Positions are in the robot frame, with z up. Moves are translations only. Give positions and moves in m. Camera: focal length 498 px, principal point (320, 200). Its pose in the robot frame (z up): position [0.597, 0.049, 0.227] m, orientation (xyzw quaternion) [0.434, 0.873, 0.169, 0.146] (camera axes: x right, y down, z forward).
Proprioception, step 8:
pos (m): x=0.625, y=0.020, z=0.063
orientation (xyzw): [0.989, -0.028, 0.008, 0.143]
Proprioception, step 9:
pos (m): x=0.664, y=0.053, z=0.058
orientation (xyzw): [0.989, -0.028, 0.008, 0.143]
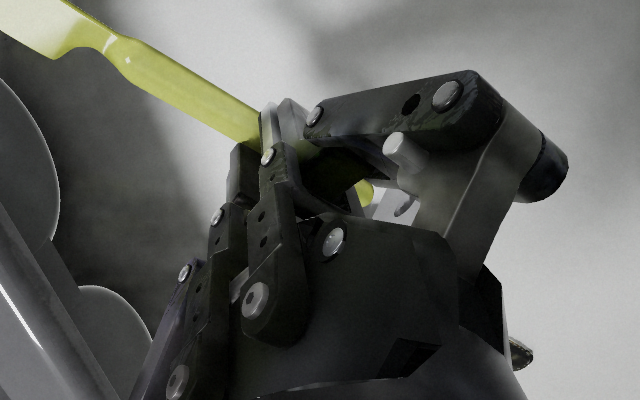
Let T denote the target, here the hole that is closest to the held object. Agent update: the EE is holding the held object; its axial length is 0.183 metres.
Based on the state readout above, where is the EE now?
x=0.664, y=0.053, z=0.058
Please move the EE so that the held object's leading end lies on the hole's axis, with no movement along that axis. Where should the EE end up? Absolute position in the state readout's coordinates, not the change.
x=0.657, y=0.053, z=0.059
